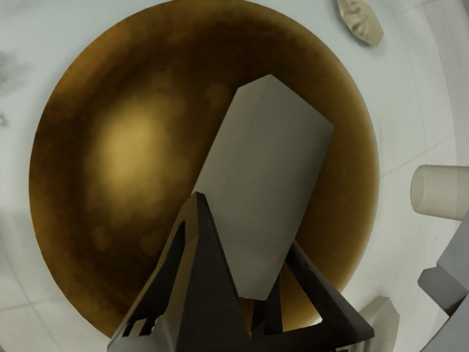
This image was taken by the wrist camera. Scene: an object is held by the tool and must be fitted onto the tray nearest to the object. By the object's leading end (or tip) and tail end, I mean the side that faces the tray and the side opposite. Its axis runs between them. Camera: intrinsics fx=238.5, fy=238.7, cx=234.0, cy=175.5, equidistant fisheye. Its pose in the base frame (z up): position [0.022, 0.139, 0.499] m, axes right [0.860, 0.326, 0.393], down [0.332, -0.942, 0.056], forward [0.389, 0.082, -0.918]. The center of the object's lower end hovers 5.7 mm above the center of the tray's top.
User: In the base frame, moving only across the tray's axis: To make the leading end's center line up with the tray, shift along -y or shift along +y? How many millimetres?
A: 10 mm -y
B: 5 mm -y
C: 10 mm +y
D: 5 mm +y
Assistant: B
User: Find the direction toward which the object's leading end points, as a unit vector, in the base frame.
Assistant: [-0.11, -0.01, -0.99]
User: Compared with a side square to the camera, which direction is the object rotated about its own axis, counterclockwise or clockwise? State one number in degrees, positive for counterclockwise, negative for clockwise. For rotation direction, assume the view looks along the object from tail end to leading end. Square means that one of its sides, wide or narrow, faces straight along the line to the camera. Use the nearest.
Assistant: -11
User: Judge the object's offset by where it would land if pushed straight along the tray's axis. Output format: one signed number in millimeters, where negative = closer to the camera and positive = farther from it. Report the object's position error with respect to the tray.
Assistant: -2
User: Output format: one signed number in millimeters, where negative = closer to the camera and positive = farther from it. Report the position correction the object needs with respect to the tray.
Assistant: 2
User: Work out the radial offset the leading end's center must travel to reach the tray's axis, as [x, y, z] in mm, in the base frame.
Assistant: [1.9, -4.8, 0.0]
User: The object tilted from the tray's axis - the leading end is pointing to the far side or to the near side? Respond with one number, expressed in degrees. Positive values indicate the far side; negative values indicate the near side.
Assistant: -6
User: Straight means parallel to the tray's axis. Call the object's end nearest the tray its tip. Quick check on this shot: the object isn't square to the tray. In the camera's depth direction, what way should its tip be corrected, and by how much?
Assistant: Away from the camera, 6°
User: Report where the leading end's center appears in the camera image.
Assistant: (239, 185)
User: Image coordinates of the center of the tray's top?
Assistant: (235, 193)
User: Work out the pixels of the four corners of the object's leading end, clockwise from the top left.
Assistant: (239, 84), (299, 129), (238, 277), (161, 258)
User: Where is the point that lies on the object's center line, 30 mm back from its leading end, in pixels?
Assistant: (271, 193)
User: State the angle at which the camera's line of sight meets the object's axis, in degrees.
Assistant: 31°
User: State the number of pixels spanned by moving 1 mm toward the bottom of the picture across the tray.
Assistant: 1.7
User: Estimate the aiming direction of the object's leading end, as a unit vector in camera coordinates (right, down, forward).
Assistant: [-0.49, -0.08, 0.87]
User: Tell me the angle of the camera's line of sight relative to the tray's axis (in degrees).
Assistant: 25°
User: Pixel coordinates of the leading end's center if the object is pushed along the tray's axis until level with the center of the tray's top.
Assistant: (235, 185)
